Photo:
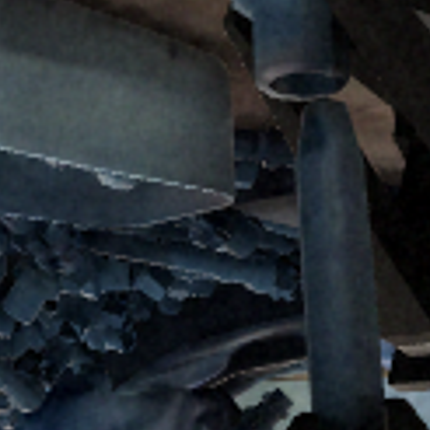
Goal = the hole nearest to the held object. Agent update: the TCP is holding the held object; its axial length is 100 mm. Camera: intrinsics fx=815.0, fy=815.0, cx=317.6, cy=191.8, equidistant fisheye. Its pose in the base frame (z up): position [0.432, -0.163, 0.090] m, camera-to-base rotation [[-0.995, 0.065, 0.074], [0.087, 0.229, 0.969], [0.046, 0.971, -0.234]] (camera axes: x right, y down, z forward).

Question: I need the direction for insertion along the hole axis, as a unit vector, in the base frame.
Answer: [0.00, 0.00, -1.00]
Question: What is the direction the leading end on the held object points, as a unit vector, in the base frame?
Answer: [0.03, 0.01, -1.00]
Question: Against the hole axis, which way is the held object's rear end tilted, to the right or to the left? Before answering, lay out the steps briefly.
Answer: Leading end at (324, 107)
30 mm back along its center line: (340, 301)
If it were straight, that would be at (334, 302)
The difference has a component of 5.9 px to the right
At about 6.88 px/mm, that's 5.9 / 6.88 = 0.9 mm
Its rear end leans asin(0.9 / 30) = 2° that way, so its leading end points to the left
Answer: right
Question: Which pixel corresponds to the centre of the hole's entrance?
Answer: (302, 84)
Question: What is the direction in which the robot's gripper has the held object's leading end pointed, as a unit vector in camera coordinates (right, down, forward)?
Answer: [-0.07, -0.97, 0.25]
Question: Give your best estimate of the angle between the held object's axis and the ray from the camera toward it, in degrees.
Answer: 70
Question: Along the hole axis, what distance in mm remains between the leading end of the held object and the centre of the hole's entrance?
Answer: 5.0 mm
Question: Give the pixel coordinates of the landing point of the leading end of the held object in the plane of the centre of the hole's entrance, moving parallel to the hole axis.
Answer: (323, 77)
